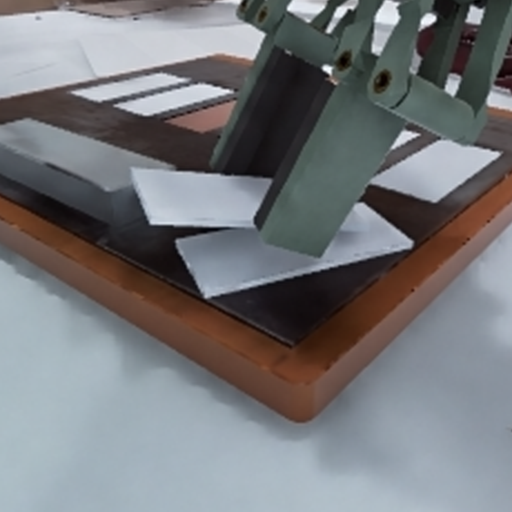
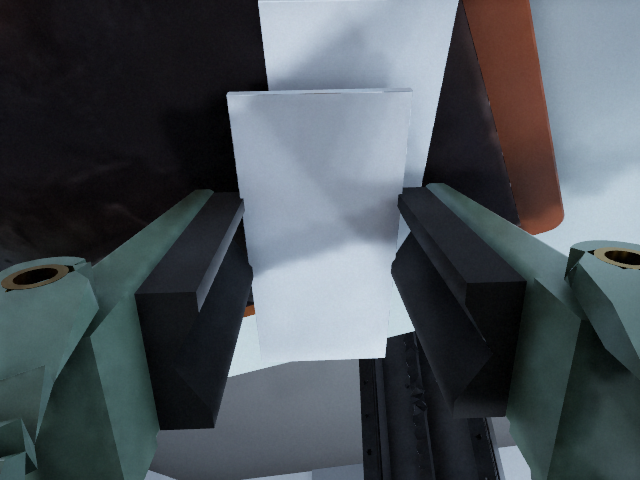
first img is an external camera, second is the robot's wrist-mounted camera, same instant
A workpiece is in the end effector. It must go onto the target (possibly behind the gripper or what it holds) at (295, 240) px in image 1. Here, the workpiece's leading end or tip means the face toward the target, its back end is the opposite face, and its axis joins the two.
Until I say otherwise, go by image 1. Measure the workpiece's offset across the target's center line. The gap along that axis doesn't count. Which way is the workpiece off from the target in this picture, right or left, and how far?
Left, 14.7 mm

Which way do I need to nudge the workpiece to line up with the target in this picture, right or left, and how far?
Right, 14.7 mm

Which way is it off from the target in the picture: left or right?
Left

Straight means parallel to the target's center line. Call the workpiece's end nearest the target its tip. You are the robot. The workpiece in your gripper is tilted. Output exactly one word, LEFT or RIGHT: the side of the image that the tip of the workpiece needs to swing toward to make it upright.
RIGHT

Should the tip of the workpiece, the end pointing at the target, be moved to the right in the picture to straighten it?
Yes

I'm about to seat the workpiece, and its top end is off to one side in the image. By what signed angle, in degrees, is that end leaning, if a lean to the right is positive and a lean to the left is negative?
14°

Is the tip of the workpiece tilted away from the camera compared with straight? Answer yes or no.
no

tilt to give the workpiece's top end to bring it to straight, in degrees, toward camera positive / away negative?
+2°

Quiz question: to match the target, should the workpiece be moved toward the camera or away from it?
Toward it

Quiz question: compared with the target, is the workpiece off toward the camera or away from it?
Away from it
